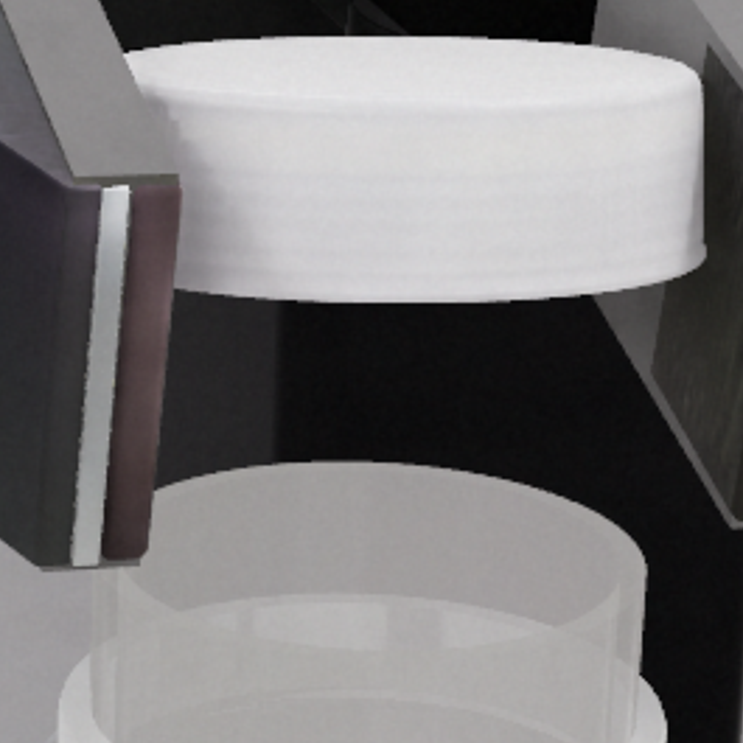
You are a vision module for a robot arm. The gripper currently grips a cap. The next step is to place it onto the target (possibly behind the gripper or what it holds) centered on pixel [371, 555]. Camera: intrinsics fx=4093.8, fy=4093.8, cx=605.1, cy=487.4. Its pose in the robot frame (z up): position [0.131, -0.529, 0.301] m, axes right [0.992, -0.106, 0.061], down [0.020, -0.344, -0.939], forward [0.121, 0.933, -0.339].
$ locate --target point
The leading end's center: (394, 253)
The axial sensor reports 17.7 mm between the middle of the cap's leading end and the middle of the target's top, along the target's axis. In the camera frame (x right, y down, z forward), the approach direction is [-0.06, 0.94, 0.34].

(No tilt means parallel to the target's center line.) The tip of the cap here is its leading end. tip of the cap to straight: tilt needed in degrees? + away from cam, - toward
+8°
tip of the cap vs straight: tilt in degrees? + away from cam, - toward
-8°
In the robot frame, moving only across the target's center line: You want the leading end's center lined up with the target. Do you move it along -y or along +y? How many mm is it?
7.0 mm -y
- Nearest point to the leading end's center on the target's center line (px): (382, 286)
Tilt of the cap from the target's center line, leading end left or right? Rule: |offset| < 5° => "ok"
ok
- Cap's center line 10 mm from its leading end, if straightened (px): (401, 99)
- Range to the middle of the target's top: 25.8 cm
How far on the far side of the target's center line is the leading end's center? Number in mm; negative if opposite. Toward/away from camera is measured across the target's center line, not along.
7.1
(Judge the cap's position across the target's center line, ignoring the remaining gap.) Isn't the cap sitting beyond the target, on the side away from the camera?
Yes
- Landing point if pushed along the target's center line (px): (382, 516)
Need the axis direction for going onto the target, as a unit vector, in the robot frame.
[0.00, 0.00, -1.00]
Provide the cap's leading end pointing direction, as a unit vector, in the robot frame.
[0.03, -0.14, -0.99]
